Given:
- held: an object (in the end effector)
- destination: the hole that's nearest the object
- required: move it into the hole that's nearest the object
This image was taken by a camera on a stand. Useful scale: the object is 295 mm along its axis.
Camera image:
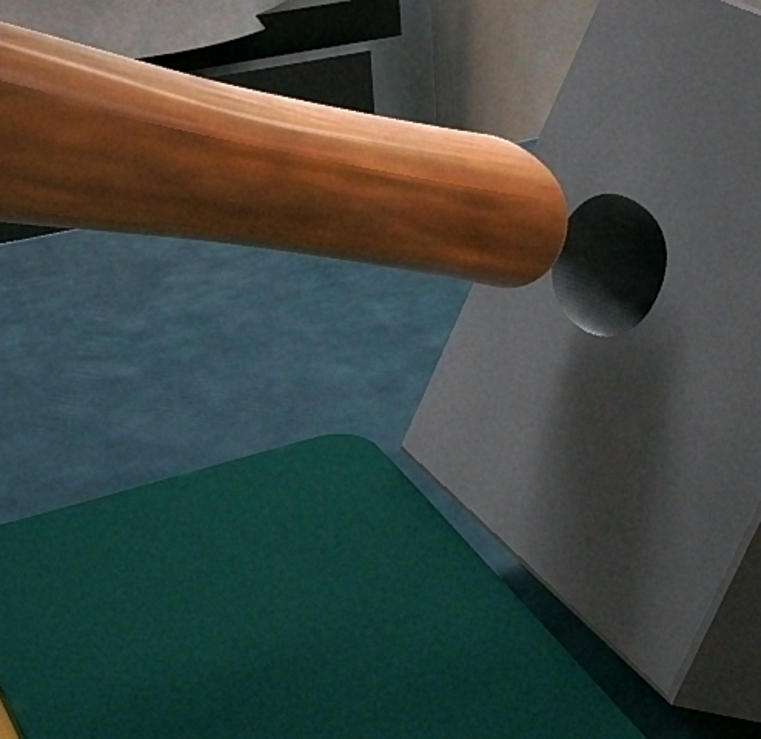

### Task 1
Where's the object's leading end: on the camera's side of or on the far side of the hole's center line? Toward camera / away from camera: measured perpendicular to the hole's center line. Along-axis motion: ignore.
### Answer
Camera's side
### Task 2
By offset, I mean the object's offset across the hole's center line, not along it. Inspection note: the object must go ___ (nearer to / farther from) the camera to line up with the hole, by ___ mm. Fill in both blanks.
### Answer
Farther from, 7 mm
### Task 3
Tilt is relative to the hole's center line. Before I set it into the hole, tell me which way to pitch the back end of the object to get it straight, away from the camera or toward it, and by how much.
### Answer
Away from the camera by 15°
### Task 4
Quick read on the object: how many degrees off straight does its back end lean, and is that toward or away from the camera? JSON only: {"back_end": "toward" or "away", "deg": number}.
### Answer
{"back_end": "toward", "deg": 15}
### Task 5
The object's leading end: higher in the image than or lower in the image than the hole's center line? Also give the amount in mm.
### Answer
Higher, 2 mm
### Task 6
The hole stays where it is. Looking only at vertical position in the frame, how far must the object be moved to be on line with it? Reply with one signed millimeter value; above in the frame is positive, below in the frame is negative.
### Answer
-2 mm
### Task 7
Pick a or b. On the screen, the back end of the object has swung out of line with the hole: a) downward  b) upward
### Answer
a
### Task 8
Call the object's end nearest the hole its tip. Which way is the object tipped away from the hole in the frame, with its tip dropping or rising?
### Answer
rising
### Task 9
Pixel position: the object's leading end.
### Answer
(500, 212)
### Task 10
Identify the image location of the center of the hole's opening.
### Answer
(606, 264)
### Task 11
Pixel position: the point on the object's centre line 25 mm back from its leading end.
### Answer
(375, 190)
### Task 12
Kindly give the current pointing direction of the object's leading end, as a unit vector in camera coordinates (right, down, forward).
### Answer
[0.64, 0.05, 0.76]
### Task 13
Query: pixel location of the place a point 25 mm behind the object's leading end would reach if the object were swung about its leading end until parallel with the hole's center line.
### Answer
(354, 157)
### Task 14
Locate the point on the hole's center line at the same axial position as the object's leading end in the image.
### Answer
(473, 214)
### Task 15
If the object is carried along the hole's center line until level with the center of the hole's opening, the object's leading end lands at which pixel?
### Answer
(635, 262)
